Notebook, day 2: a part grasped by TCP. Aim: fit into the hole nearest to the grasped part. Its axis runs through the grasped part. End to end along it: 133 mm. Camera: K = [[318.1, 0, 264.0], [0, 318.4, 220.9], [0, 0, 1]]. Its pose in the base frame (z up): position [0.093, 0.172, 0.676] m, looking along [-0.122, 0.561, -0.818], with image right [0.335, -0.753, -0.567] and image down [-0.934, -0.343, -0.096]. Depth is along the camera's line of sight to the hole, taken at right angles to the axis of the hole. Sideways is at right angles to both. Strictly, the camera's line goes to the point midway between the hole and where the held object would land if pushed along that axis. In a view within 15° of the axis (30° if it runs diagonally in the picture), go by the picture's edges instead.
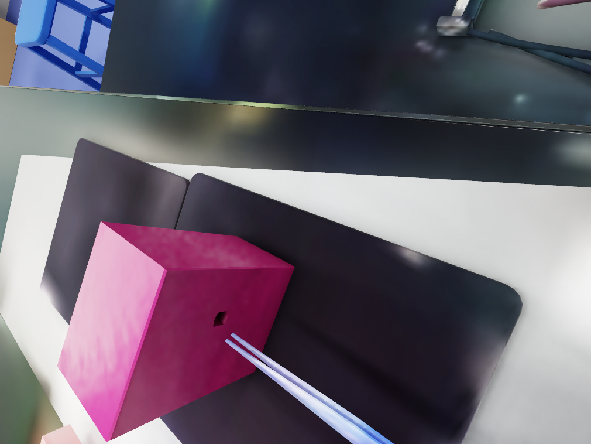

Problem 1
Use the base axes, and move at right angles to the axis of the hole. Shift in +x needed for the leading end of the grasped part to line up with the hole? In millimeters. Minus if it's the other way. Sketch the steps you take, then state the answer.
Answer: Move down in the image ≈ -3.4 mm, along [-0.85, 0.00, 0.52]
Move away from the camera ≈ 4.0 mm, along [-0.52, 0.00, -0.85]
x: -3.4 × -0.85 + 4.0 × -0.52 = 0.8 mm
Final answer: +0.8
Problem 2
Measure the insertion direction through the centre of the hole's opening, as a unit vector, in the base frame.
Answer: [0.00, 1.00, 0.00]
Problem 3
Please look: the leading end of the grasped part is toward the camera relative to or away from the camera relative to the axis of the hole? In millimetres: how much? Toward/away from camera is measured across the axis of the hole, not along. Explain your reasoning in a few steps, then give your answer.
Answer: Leading end at (228, 337), hole at (221, 318)
Gap along the axis ≈ 9.7 mm
Pushed straight in, it lands at (210, 322)
Its miss has a component of 5.7 px toward the camera
Scale that way ≈ 1.42 px/mm
Offset = 5.7 / 1.42 = 4.0 mm
Final answer: Toward, 4.0 mm
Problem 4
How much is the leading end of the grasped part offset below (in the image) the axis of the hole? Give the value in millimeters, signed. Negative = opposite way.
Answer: +3.4
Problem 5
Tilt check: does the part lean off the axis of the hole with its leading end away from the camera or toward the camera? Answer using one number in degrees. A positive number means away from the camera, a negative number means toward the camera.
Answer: -10
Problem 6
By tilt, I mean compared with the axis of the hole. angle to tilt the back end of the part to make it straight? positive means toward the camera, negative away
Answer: +10°
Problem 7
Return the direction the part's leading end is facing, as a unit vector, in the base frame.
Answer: [0.07, 0.99, 0.15]
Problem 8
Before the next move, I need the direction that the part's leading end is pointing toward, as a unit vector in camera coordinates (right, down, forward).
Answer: [-0.81, -0.42, 0.42]
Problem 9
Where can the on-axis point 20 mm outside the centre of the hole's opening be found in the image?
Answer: (259, 348)
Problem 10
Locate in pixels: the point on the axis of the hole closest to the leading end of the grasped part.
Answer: (238, 332)
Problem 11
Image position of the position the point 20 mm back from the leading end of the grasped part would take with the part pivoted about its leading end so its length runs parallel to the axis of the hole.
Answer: (272, 371)
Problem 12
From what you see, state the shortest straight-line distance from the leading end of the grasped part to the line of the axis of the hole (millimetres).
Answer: 5.3 mm
